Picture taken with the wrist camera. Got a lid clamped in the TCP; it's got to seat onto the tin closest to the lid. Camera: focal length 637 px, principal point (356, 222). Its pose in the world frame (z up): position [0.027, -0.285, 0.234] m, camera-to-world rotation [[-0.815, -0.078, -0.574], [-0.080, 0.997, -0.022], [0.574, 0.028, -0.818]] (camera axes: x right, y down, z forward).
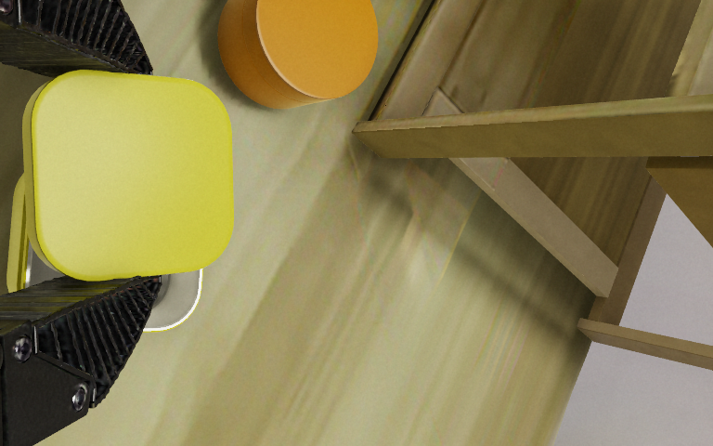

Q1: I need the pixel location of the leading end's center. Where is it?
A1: (129, 176)
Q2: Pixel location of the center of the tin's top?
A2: (123, 246)
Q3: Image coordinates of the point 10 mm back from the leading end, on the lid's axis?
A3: (142, 176)
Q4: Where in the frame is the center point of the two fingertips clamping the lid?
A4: (121, 177)
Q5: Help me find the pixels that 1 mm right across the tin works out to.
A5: 3.4
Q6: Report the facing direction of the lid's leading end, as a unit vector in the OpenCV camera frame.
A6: [-0.62, -0.04, 0.78]
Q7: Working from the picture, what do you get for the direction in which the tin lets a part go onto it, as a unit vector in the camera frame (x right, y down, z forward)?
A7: [-0.57, -0.03, 0.82]
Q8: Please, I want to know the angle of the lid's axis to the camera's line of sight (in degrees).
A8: 19
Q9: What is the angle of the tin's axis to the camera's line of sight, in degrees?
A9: 15
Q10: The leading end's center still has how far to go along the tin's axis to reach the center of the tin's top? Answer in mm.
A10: 12.8 mm
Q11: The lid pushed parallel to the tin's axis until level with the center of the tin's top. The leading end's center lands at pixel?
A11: (117, 178)
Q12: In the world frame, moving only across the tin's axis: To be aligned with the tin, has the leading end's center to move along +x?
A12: No
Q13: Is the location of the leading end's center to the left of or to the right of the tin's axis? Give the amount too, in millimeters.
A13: 1.3 mm left
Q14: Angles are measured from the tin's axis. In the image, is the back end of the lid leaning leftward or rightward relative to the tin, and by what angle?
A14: Rightward, 3°
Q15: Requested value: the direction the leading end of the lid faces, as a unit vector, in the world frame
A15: [0.06, -0.01, -1.00]
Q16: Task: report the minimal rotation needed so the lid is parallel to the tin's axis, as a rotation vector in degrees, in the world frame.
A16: [1, 3, 0]
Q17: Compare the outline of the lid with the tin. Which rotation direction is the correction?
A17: Clockwise
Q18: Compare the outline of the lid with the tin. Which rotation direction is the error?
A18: Counterclockwise
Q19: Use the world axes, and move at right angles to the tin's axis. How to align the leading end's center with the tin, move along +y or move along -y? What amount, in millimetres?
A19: 20.4 mm +y
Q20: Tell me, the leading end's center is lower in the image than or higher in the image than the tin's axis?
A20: Higher
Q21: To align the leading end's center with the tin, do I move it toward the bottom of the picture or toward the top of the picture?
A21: Down
